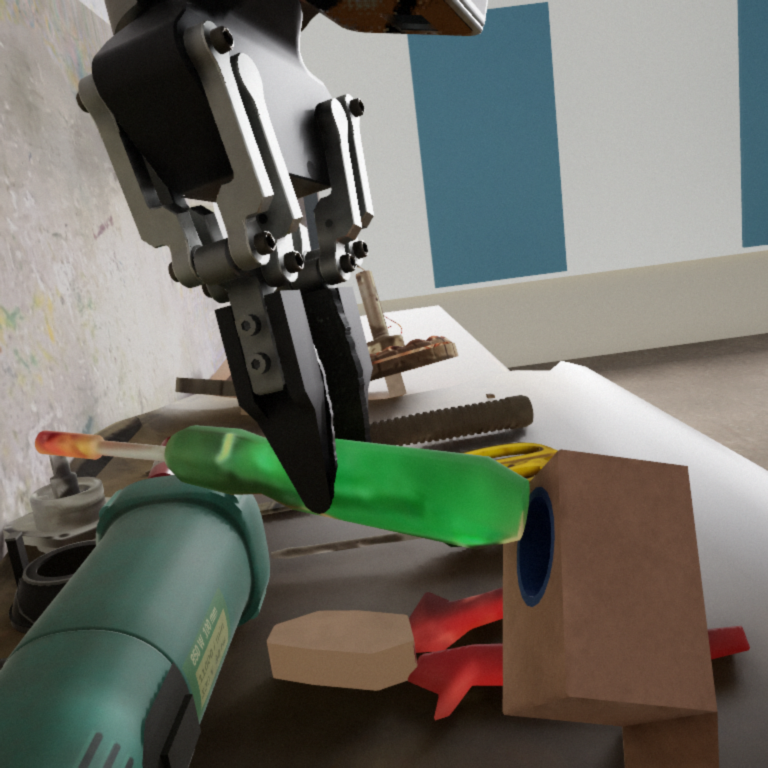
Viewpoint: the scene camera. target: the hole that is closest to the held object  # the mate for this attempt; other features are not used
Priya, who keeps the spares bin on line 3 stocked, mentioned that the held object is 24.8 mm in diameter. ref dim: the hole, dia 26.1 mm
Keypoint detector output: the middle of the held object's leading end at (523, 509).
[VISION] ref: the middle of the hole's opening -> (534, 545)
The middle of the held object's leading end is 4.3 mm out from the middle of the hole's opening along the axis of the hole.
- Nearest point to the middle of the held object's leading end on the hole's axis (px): (518, 543)
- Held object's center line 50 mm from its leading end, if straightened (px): (334, 486)
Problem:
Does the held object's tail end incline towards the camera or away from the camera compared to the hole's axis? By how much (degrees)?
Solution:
Away, 26 deg
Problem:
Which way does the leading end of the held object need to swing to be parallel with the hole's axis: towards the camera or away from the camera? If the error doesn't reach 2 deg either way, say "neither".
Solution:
Away
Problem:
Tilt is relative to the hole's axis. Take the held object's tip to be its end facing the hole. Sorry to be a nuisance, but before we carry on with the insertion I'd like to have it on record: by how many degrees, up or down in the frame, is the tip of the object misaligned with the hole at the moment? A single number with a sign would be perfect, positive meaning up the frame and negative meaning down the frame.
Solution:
-2°
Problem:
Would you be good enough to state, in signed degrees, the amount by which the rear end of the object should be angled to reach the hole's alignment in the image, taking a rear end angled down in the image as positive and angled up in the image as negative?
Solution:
+2°
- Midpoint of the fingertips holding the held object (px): (340, 501)
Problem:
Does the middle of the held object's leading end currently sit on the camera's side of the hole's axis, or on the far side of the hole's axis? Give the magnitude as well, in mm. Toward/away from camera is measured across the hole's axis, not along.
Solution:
Camera's side, 2.1 mm
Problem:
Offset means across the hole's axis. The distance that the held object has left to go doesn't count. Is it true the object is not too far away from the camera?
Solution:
Yes
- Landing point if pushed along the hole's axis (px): (539, 511)
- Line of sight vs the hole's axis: 72 deg
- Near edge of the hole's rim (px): (550, 549)
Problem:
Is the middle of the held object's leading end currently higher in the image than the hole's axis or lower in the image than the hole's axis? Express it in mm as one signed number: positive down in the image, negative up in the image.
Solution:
-9.0
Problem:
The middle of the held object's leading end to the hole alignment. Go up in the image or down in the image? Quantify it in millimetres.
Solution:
Down, 9.0 mm
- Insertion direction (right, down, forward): [0.99, 0.14, 0.09]
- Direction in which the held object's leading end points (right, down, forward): [0.93, 0.10, -0.35]
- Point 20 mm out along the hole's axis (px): (460, 536)
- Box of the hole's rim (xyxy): [519, 496, 551, 596]
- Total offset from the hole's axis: 9.2 mm
